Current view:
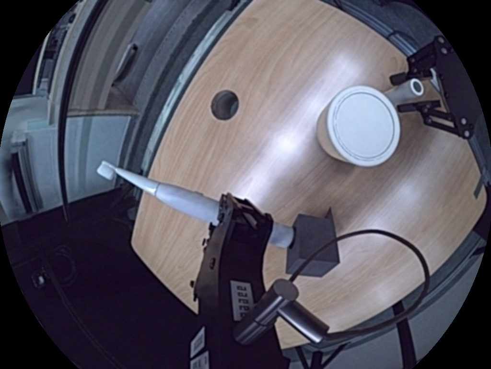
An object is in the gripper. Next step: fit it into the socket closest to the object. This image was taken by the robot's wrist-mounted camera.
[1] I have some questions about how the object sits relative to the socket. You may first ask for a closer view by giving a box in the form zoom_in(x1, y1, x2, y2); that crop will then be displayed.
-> zoom_in(220, 180, 320, 280)
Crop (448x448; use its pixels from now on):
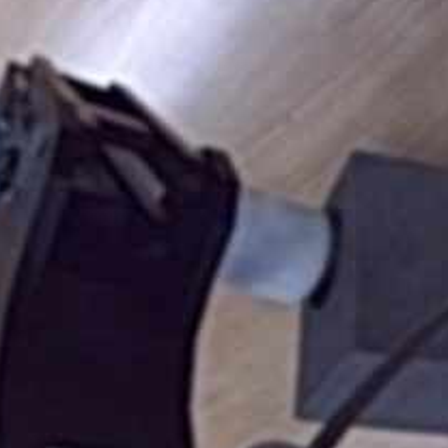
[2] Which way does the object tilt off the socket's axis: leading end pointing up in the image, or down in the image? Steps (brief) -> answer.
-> Leading end at (305, 256)
10 mm back along its center line: (270, 245)
If it were straight, that would be at (265, 249)
The difference has a component of 4.3 px up in the image
At about 4.14 px/mm, that's 4.3 / 4.14 = 1.0 mm
Its rear end leans asin(1.0 / 10) = 6° that way, so its leading end points down in the image
=> down
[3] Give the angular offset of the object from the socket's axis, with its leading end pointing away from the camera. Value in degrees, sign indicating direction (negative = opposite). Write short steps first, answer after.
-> If it were straight, the object would be seen about 76° from end-on
It's seen about 62° from end-on
Its rear end leans 76 - 62 = 14° toward the camera, so its leading end points away from the camera
=> 14
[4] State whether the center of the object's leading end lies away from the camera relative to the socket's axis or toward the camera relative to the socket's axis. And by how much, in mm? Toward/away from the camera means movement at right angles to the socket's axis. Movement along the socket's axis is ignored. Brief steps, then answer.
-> Leading end at (305, 256), socket at (325, 258)
Gap along the axis ≈ 6.3 mm
Pushed straight in, it lands at (329, 260)
Its miss has a component of 4.1 px toward the camera
Scale that way ≈ 1.05 px/mm
Offset = 4.1 / 1.05 = 3.9 mm
=> toward, 3.9 mm
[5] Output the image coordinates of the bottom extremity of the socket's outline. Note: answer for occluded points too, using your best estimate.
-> (314, 310)
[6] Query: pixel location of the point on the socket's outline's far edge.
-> (312, 256)
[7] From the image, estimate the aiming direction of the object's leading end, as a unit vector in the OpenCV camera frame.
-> [0.92, 0.36, 0.15]
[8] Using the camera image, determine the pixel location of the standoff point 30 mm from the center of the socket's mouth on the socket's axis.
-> (209, 237)
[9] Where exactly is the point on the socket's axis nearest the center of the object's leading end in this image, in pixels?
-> (301, 254)
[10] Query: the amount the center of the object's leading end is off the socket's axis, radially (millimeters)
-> 3.9 mm
